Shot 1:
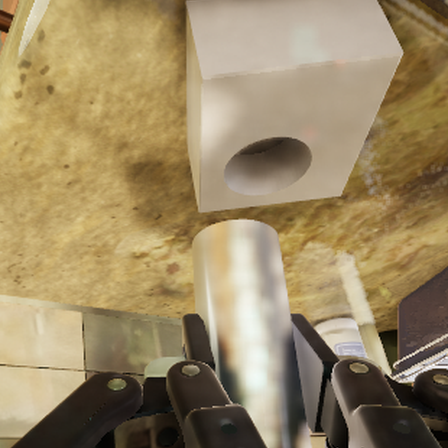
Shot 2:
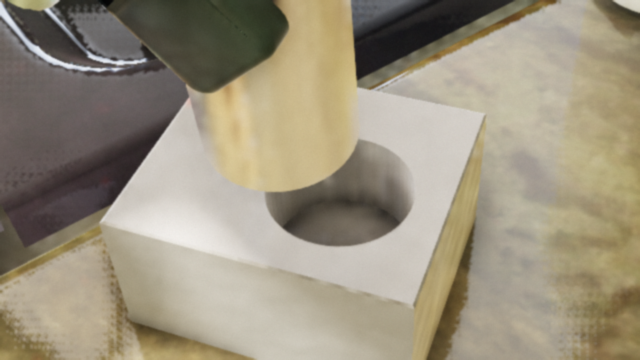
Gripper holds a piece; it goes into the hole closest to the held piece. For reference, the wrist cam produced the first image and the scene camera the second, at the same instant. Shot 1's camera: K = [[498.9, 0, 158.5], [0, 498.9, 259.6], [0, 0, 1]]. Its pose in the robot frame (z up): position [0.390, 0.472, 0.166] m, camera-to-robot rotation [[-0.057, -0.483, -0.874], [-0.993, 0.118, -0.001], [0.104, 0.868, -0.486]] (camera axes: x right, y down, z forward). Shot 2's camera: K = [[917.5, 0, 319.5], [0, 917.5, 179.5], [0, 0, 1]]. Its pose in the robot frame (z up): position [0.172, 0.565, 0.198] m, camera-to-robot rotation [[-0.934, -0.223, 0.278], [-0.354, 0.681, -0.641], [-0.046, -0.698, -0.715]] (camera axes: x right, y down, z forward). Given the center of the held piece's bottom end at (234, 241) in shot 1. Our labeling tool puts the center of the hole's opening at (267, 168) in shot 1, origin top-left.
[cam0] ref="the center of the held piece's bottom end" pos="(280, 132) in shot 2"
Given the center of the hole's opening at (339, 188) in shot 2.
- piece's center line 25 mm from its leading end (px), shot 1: (241, 304)
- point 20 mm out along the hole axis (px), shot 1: (278, 208)
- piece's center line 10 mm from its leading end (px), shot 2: (275, 96)
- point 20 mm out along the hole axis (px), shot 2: (337, 126)
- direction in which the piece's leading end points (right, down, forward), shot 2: [0.07, 0.63, 0.77]
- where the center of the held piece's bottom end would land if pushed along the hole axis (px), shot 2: (292, 245)
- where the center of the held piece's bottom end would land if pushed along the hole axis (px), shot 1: (219, 167)

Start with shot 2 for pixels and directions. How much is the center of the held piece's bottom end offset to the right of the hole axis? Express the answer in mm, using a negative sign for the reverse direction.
-11.8

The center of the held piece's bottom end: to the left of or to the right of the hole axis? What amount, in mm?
11.8 mm left

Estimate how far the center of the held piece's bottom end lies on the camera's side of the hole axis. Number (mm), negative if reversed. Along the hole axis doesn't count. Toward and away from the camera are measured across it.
16.5

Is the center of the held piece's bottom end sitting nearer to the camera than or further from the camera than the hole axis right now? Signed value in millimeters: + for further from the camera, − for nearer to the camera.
-16.5

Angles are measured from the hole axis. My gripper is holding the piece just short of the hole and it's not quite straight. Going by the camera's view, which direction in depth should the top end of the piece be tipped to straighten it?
Away from the camera
